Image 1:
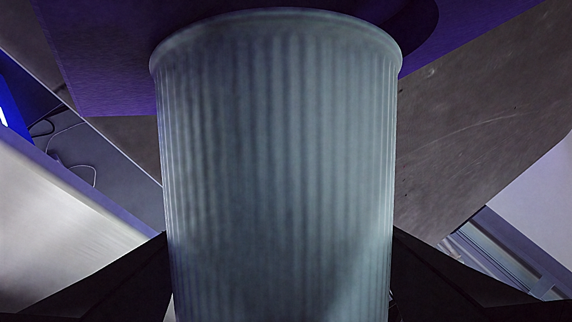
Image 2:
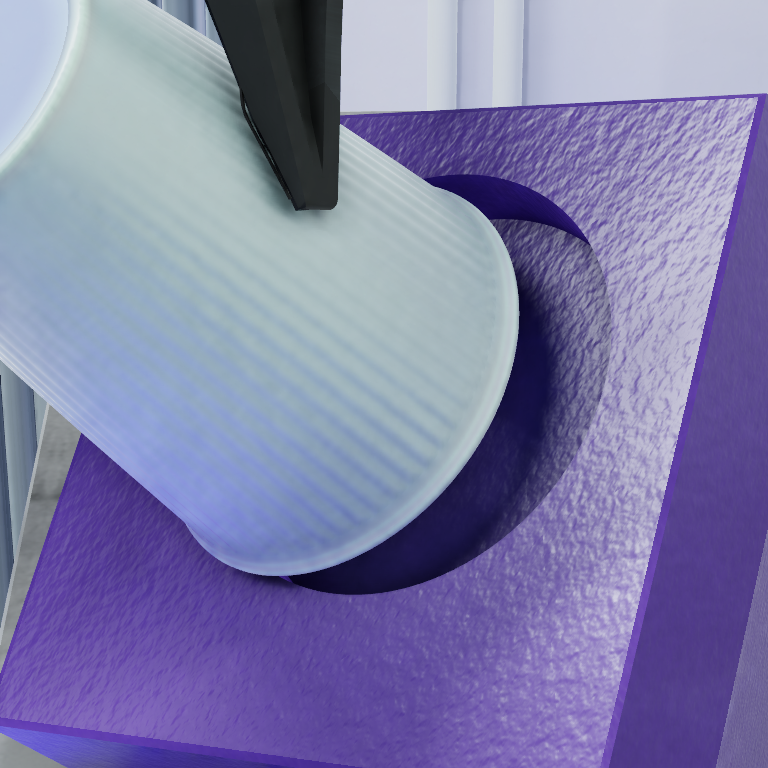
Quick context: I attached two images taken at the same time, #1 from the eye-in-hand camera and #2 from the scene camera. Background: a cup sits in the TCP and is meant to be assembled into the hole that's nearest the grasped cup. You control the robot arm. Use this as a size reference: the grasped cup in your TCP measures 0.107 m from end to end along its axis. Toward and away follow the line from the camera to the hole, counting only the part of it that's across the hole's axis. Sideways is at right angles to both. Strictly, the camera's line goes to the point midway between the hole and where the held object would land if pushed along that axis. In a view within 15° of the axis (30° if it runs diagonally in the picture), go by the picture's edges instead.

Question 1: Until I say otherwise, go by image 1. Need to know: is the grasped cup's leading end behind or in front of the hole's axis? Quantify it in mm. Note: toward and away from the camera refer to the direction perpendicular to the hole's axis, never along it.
1.0 mm in front
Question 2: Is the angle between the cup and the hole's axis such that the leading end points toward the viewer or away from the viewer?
away
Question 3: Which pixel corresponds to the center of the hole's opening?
[302, 52]
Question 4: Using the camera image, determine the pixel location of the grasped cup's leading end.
[275, 73]
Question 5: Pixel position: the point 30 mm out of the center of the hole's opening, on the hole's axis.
[313, 137]
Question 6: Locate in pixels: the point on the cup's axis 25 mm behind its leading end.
[277, 144]
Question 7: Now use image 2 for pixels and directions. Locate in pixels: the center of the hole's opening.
[400, 376]
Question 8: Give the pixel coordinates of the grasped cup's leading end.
[340, 377]
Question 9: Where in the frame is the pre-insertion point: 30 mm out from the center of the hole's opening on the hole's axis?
[321, 305]
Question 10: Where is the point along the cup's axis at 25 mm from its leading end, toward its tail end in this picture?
[260, 316]
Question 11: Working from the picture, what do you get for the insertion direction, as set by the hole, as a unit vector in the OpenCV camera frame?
[0.49, 0.44, 0.75]
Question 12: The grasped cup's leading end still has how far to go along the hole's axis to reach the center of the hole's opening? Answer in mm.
6.1 mm
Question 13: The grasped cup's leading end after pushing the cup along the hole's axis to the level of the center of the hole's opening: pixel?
[355, 391]
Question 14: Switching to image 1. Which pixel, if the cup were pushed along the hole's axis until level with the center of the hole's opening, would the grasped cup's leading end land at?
[273, 55]
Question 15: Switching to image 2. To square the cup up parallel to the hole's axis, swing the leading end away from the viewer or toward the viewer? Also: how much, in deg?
6° away
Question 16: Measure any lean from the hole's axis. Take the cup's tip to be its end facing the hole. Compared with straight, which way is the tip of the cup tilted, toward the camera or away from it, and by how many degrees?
Toward the camera, 6°
